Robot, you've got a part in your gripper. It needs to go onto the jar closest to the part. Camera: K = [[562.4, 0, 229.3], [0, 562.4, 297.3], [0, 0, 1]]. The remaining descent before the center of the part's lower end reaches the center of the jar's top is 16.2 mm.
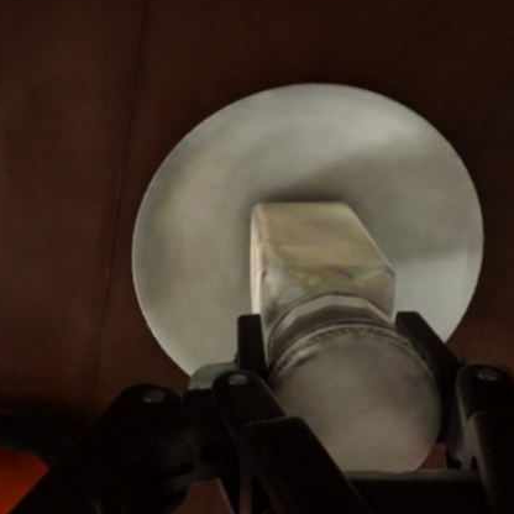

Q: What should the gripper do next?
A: Swing the part's rear end 3° left and 10° away from the camera, pivoting on its leading end. Then push it straight on.
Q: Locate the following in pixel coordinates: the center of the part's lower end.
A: (346, 401)
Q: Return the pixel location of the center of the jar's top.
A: (336, 366)
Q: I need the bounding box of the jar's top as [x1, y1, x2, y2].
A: [268, 305, 404, 421]
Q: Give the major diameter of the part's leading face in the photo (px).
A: 176 px
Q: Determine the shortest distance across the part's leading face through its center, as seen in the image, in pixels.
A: 159 px
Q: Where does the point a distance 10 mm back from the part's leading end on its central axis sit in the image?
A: (354, 419)
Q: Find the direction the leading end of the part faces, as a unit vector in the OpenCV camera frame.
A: [0.01, -0.25, 0.97]
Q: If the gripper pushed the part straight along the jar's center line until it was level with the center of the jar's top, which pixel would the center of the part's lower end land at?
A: (335, 367)
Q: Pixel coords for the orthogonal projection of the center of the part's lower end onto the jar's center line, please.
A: (347, 400)
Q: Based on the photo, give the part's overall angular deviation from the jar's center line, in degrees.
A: 11°
